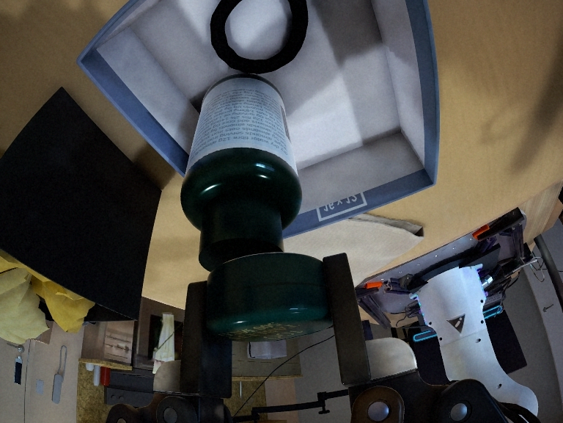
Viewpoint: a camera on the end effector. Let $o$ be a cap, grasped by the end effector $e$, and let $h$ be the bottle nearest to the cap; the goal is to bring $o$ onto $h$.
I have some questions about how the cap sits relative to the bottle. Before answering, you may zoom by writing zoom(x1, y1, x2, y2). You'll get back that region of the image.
zoom(170, 160, 400, 390)
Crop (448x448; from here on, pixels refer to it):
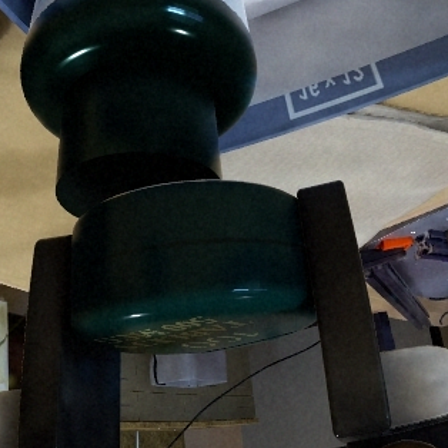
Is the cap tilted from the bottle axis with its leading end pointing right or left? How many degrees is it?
Left, 1.1°
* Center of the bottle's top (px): [139, 196]
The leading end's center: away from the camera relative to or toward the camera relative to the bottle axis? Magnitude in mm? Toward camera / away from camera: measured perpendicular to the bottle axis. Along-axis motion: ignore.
Toward, 4.2 mm
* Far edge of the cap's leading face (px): [188, 267]
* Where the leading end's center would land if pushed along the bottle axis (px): [187, 184]
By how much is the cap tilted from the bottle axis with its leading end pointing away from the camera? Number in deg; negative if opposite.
-1.6
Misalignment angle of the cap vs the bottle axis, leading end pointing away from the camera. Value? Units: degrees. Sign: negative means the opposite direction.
-1.6
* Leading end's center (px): [190, 231]
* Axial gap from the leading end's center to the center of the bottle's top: 9.2 mm
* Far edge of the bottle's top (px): [144, 230]
